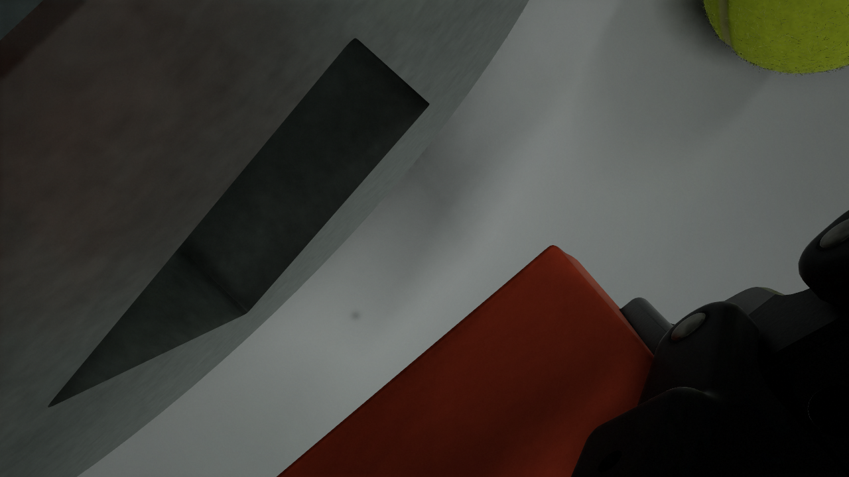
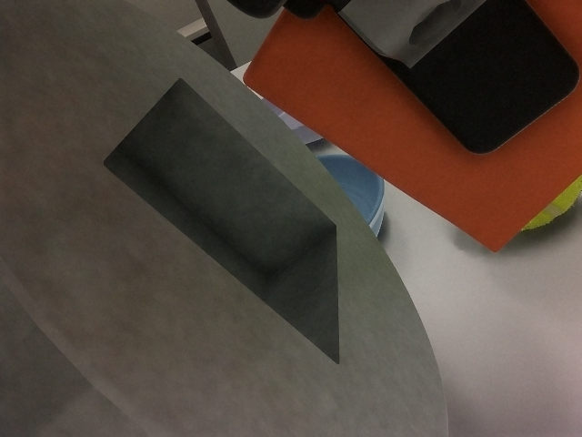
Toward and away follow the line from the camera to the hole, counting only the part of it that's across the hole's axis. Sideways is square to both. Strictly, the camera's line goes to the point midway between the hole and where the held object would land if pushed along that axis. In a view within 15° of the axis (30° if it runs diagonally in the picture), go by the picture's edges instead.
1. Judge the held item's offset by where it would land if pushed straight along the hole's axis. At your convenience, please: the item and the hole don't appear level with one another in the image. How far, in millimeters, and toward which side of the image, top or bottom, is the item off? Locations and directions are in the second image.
Toward the bottom, 4 mm

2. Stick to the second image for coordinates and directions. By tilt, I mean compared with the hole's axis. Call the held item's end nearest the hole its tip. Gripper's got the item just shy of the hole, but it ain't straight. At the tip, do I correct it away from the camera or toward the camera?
Toward

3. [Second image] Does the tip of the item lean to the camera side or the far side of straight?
It leans to the far side, by 8.7°.

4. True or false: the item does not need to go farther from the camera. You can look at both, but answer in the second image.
True

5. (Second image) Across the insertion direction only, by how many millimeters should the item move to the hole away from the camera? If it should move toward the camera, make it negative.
-1 mm

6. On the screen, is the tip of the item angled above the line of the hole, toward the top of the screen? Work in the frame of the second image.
No

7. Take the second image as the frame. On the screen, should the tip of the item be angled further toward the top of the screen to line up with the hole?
Yes
